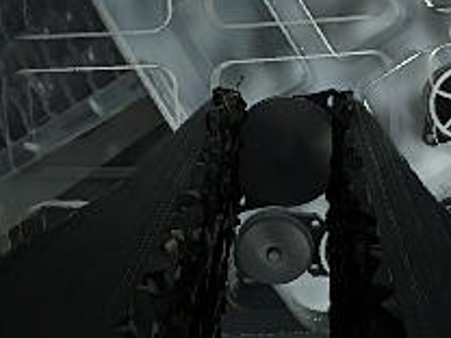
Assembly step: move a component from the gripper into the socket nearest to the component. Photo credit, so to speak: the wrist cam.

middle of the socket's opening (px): [305, 114]
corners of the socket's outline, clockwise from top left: [206, 61], [395, 47], [403, 163], [216, 178]
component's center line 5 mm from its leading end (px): [286, 152]
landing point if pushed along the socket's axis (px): [287, 122]
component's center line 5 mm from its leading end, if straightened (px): [286, 156]
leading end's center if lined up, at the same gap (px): [309, 141]
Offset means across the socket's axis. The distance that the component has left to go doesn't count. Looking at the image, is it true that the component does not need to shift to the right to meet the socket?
No
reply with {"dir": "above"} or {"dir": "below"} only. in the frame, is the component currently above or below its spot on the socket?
{"dir": "below"}
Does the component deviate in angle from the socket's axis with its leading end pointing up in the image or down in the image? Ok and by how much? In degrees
8° down
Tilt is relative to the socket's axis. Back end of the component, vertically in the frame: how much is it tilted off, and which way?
8°, up
